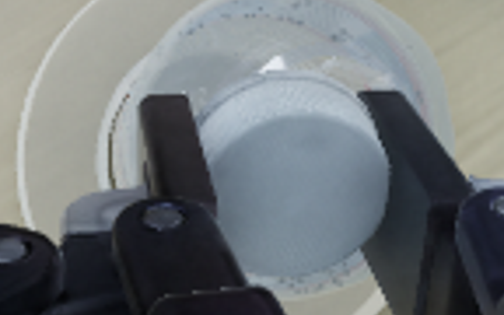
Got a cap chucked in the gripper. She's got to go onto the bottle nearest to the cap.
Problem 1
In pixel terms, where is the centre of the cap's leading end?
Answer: [277, 158]

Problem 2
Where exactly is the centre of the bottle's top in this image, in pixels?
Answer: [339, 131]

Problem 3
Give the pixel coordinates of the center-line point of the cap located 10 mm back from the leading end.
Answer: [290, 192]

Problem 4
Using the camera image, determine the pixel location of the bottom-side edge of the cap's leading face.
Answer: [267, 241]

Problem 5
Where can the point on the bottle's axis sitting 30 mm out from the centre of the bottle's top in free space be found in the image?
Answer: [393, 122]

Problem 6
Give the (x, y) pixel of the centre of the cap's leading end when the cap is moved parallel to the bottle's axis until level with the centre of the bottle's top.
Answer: [263, 159]

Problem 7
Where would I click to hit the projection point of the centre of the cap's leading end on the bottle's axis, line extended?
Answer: [360, 128]

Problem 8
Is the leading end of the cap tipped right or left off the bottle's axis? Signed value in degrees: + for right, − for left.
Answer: -2

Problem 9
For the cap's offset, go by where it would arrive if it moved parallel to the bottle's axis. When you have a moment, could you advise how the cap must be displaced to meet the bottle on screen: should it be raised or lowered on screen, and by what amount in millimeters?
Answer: Raised, 4.4 mm

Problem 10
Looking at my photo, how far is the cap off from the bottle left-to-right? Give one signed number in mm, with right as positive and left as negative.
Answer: -12.0 mm

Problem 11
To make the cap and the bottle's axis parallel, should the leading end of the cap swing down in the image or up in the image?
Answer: Down
